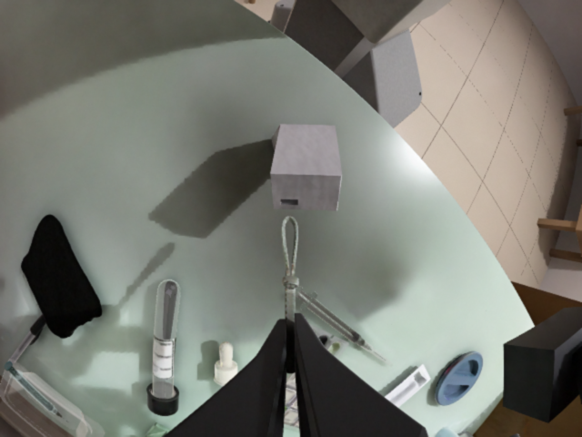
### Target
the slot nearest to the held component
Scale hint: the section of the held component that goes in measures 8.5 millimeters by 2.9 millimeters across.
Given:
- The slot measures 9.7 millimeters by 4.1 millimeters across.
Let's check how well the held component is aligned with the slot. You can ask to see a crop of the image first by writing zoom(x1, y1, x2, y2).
zoom(230, 180, 330, 280)
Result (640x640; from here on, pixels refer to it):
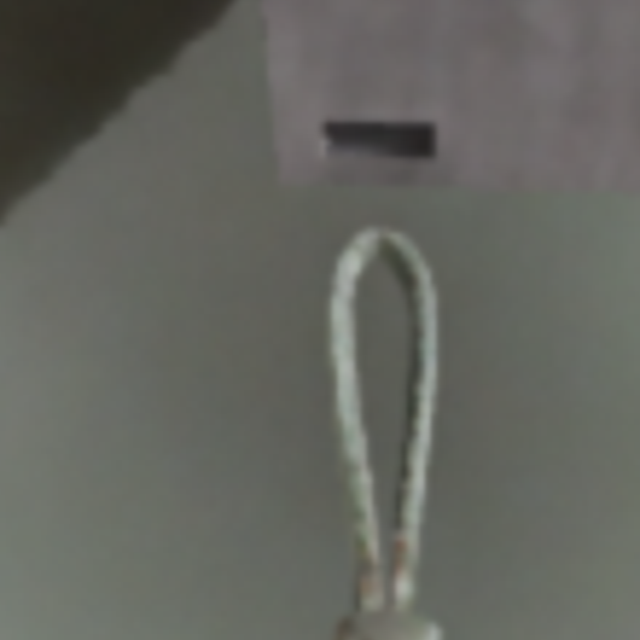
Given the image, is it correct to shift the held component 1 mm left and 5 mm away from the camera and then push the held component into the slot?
No. That move goes the wrong way. Tilt the held component's tail end 4° left, pivoting on its leading end. Roll it 12° counterclockwise, as seen from its tail end. Shift the held component 1 mm left and 5 mm towards the camera. Then slide it straight in.
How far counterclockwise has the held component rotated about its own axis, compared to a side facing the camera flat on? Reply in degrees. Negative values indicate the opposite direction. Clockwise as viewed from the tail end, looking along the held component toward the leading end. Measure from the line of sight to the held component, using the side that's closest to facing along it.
-11
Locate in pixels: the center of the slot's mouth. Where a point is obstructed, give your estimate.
(379, 140)
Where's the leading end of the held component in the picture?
(380, 242)
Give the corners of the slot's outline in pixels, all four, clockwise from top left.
(323, 121), (435, 124), (435, 158), (325, 155)
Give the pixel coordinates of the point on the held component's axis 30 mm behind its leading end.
(383, 532)
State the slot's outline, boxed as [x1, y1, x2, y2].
[323, 121, 435, 158]
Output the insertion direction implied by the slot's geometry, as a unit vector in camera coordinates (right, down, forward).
[0.06, -0.72, 0.69]
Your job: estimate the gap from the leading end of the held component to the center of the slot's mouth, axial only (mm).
7 mm
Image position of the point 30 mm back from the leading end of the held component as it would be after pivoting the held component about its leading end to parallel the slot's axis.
(354, 531)
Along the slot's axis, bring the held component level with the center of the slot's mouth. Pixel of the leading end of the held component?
(386, 182)
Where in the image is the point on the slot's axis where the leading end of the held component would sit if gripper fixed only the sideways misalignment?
(373, 200)
